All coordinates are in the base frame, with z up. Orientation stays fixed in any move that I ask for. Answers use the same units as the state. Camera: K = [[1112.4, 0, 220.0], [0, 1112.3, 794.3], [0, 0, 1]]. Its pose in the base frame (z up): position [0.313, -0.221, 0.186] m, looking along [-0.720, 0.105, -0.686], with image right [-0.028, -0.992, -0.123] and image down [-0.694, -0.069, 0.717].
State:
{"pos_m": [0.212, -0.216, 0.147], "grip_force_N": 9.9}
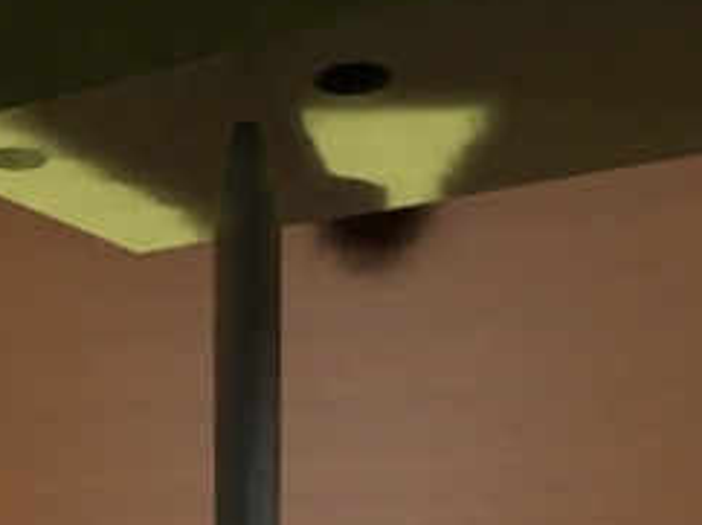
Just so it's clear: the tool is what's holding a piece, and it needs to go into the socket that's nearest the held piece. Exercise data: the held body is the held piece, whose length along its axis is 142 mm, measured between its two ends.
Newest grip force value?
9.9 N
